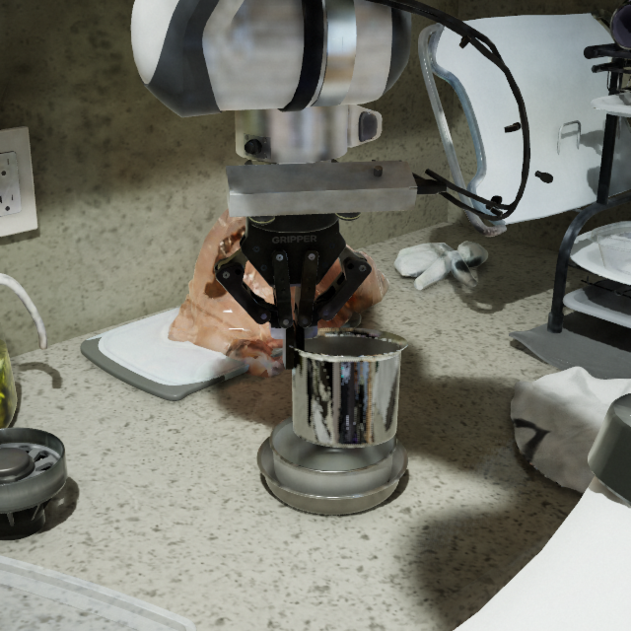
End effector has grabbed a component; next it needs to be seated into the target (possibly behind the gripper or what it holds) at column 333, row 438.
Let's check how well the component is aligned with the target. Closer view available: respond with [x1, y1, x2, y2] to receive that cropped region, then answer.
[220, 310, 470, 560]
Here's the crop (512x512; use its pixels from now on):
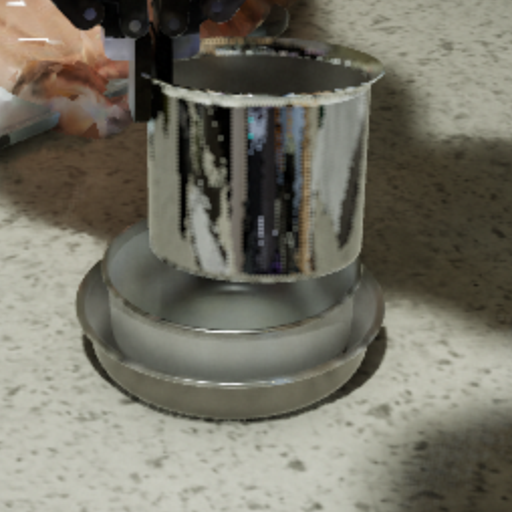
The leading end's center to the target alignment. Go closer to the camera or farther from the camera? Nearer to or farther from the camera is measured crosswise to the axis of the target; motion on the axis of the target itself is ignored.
Farther
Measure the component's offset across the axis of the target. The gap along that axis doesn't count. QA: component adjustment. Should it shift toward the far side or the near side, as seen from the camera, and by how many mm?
Far side, 5.5 mm
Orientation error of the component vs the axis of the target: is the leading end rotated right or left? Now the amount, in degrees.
0 deg
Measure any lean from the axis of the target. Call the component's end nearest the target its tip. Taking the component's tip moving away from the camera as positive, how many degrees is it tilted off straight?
-11°
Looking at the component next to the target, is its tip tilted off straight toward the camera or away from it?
Its tip is tilted off toward the camera.
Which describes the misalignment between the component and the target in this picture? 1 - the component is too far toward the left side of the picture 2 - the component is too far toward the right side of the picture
2
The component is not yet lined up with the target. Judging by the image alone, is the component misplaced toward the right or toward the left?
Toward the right
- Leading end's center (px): (254, 249)
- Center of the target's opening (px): (231, 262)
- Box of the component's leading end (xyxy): [151, 217, 358, 284]
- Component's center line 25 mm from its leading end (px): (256, 192)
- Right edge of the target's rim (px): (356, 264)
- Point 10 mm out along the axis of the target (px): (231, 242)
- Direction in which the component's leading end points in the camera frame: [-0.02, 0.98, 0.21]
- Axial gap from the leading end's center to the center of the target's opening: 9.8 mm
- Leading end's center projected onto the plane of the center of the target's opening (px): (254, 269)
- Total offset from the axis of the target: 11.2 mm
